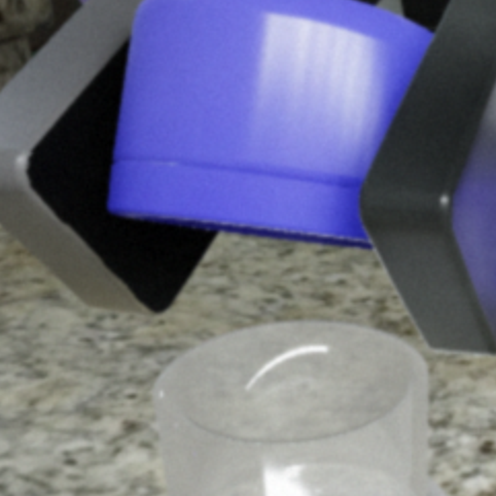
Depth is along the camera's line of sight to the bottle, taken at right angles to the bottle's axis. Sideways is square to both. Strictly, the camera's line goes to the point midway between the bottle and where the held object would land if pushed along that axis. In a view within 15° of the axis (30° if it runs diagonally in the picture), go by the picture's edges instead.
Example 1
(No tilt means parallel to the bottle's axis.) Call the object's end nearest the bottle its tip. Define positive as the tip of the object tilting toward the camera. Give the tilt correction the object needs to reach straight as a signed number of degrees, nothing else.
-24
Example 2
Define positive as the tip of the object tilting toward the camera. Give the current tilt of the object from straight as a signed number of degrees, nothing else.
24
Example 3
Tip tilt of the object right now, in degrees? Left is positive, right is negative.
+9°
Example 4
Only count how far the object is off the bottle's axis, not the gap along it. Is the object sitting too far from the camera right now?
Yes
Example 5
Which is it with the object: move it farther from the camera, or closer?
Move it closer to the camera, 1.6 mm.
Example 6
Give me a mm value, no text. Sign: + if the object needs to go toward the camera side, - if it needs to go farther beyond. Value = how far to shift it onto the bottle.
1.6
